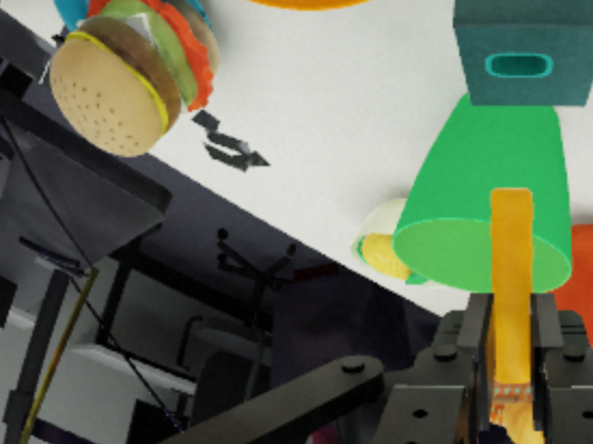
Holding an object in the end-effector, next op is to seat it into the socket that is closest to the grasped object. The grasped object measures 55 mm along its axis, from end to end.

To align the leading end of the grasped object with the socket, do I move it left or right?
Right
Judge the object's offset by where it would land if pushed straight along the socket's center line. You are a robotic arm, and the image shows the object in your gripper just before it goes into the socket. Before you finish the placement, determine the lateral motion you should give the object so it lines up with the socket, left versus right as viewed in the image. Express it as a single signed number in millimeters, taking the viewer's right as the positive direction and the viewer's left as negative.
+1.6 mm
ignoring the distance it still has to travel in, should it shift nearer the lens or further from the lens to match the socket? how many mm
nearer the lens, 4.0 mm
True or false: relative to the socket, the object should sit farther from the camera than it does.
False
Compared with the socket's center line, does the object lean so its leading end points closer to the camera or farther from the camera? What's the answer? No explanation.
Closer
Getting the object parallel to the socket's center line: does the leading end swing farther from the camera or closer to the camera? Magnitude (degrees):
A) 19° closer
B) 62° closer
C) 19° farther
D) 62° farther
C
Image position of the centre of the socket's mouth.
(518, 65)
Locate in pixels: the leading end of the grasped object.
(511, 188)
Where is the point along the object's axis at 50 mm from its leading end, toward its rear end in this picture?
(512, 363)
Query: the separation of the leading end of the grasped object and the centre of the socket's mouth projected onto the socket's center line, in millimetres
34.3 mm
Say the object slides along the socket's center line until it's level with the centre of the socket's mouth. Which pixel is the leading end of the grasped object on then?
(513, 71)
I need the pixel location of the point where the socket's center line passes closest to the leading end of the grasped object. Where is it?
(517, 185)
